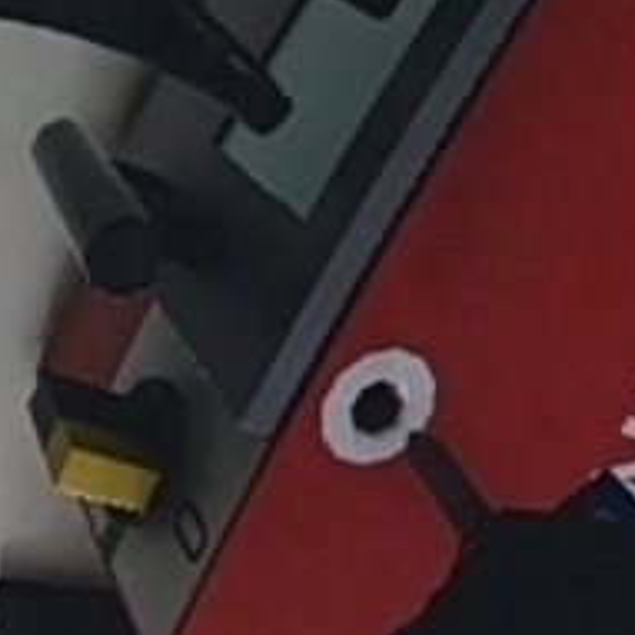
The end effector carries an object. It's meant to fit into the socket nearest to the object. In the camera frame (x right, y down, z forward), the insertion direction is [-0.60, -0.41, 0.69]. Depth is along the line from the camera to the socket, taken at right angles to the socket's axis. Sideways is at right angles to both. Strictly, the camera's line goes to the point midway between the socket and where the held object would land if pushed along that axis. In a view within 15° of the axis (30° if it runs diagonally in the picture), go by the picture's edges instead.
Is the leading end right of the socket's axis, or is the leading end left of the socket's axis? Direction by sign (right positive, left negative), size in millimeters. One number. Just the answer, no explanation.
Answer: 0.8
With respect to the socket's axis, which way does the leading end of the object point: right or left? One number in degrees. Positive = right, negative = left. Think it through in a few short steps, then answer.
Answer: Leading end at [413, 435]
20 mm back along its center line: [469, 515]
If it were straight, that would be at [484, 506]
The difference has a component of 17.6 px left
At about 7.31 px/mm, that's 17.6 / 7.31 = 2.4 mm
Its back end leans asin(2.4 / 20) = 7° that way, so its leading end points right
Final answer: 7
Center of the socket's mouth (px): [379, 408]
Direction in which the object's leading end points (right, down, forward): [-0.50, -0.47, 0.73]
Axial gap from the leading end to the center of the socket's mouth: 10.3 mm
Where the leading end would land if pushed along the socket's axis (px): [381, 403]
